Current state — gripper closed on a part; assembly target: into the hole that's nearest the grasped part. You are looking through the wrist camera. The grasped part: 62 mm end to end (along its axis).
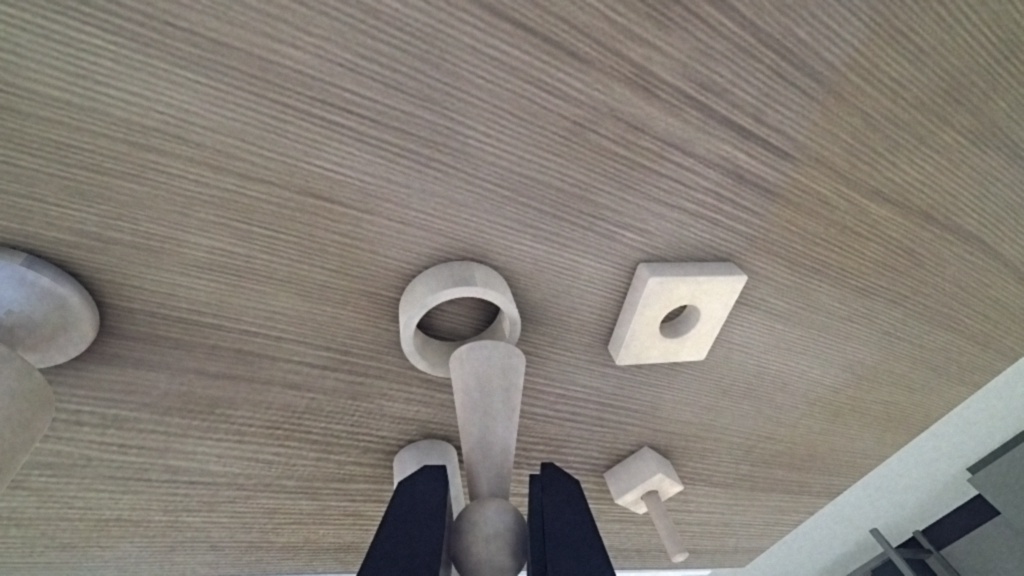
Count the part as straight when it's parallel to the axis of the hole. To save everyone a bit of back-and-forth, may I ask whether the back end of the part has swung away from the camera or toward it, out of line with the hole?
Away

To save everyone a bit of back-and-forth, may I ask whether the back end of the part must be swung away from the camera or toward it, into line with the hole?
Toward

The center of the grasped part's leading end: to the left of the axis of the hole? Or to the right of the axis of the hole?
Right

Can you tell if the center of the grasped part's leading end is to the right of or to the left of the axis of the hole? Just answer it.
Right

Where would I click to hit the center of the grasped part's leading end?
[487, 361]

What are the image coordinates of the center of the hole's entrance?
[462, 336]

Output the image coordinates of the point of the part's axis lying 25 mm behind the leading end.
[488, 436]

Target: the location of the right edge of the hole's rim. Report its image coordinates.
[509, 324]

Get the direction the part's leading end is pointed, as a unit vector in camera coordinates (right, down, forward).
[-0.04, -0.73, 0.68]

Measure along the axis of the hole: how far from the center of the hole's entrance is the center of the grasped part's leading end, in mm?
14 mm

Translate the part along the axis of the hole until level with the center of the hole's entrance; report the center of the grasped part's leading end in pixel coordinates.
[480, 333]
